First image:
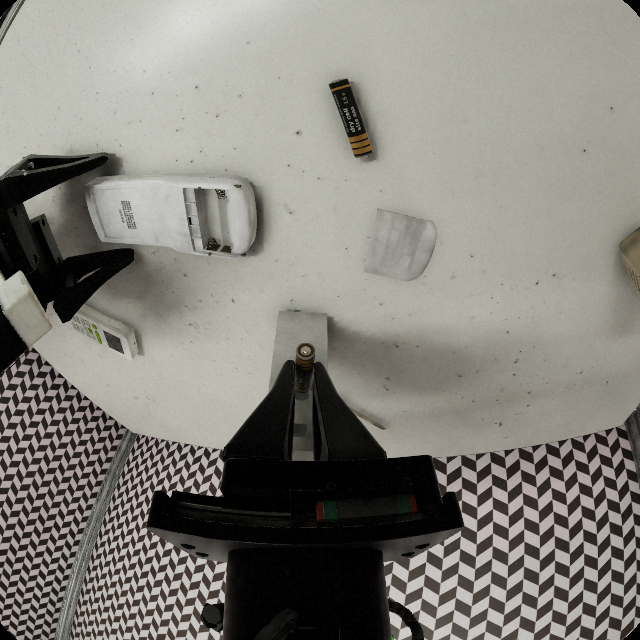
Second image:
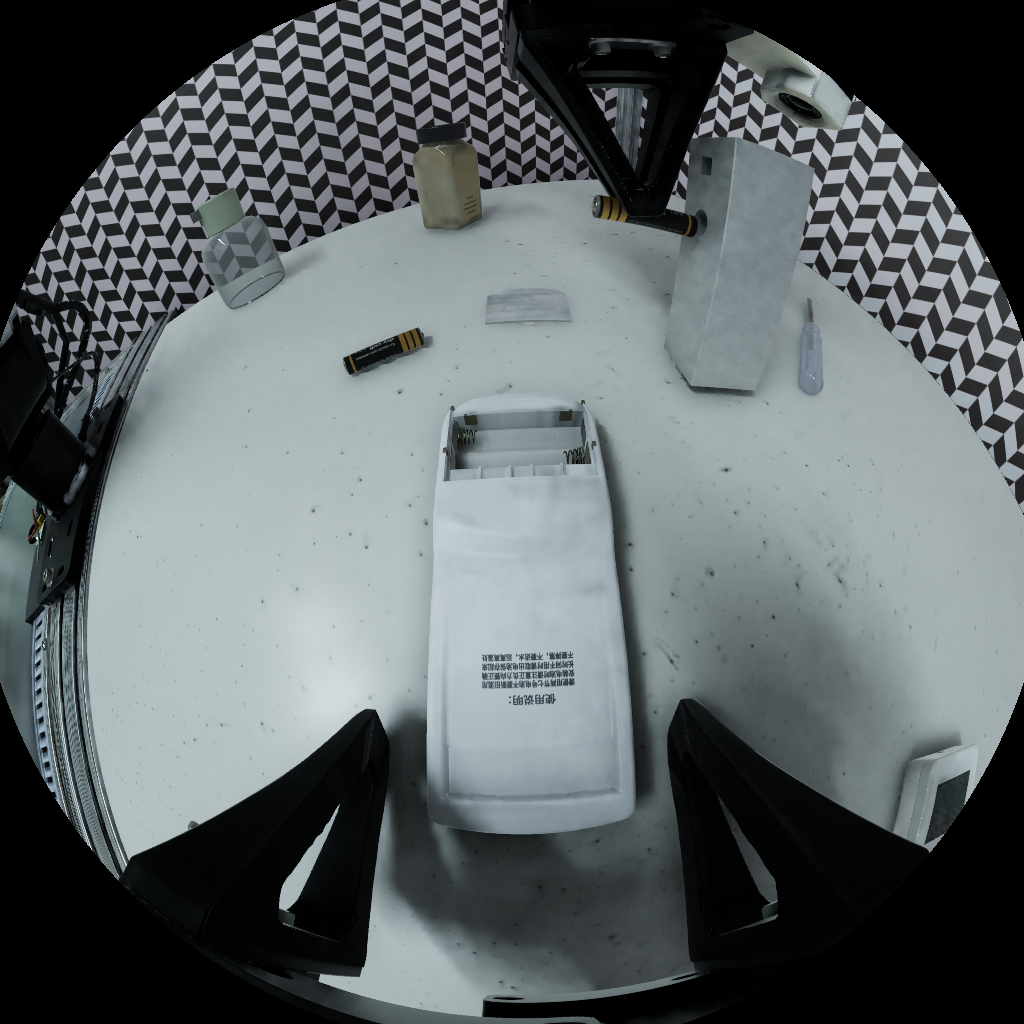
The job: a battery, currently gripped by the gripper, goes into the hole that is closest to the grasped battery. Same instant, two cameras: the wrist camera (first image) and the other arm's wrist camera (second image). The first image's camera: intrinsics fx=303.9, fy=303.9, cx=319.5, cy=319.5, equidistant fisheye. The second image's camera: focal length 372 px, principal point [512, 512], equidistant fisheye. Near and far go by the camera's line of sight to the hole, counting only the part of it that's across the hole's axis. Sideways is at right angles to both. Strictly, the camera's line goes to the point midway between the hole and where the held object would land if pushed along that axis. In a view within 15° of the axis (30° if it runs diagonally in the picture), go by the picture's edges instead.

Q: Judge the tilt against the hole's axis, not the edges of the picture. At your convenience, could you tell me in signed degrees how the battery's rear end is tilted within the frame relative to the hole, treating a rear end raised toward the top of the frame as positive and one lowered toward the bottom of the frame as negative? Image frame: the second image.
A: +5°
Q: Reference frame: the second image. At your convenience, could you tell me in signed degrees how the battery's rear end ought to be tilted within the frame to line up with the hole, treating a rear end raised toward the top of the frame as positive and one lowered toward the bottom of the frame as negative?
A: -5°
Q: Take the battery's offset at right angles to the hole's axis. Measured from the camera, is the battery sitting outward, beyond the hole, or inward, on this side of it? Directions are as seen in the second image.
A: Outward
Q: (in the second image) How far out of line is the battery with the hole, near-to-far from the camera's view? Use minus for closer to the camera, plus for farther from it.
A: +1.2 mm
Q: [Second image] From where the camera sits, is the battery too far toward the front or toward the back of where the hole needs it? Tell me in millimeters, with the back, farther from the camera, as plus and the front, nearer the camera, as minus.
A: +1.2 mm
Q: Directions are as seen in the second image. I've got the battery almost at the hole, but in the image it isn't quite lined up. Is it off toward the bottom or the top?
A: bottom
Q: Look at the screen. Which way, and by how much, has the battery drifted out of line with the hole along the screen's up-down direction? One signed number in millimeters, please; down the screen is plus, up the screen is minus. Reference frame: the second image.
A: +2.6 mm
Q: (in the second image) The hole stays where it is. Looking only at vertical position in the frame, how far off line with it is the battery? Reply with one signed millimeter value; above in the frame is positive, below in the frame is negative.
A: -2.6 mm
